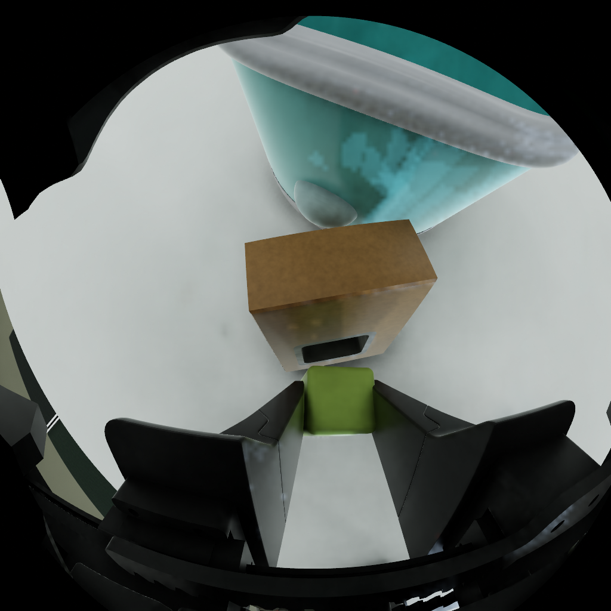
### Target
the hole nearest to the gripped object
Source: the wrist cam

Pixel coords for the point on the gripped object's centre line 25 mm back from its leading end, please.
[335, 432]
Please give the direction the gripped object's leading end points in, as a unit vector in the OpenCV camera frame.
[0.01, -0.87, 0.49]
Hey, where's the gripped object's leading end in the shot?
[334, 373]
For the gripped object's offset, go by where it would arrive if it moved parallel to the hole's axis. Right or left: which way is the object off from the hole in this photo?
It's off to the left.
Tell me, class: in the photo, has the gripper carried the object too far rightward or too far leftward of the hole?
It has carried it too far leftward.
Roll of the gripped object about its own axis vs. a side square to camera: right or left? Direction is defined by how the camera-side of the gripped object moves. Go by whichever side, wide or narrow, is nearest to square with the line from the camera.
Right
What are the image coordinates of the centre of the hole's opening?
[334, 350]
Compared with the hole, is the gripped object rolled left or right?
Right
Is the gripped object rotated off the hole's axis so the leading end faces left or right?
Right
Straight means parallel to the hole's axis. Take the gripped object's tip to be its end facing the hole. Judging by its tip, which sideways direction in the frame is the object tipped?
Right
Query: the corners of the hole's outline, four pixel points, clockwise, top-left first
[300, 347], [370, 333], [360, 353], [304, 363]
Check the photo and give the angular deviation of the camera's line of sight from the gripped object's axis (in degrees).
75 deg
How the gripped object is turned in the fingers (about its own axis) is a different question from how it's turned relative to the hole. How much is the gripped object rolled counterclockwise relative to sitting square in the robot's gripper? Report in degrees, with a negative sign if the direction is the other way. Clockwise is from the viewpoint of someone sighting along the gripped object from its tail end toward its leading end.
-11
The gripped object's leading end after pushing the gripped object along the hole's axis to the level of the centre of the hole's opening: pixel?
[329, 351]
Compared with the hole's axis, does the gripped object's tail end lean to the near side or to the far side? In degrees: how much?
Near side, 5 deg
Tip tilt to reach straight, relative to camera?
5° toward the camera.
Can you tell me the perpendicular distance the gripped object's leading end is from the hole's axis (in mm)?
2 mm
